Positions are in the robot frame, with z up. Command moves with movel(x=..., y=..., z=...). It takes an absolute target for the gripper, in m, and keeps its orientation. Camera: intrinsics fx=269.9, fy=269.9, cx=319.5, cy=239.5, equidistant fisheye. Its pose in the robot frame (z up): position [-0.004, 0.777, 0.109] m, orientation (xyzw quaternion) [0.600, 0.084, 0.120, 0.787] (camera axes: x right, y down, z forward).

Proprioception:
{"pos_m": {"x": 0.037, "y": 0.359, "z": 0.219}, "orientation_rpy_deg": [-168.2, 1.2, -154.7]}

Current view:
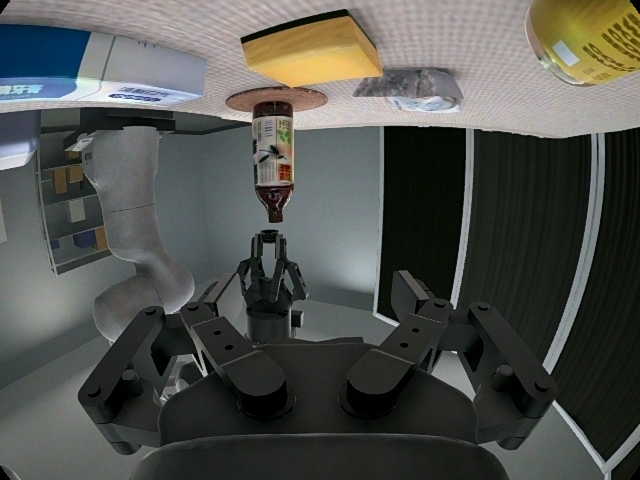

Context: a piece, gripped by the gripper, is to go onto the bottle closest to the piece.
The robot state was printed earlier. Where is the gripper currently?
{"x": 0.037, "y": 0.359, "z": 0.219}
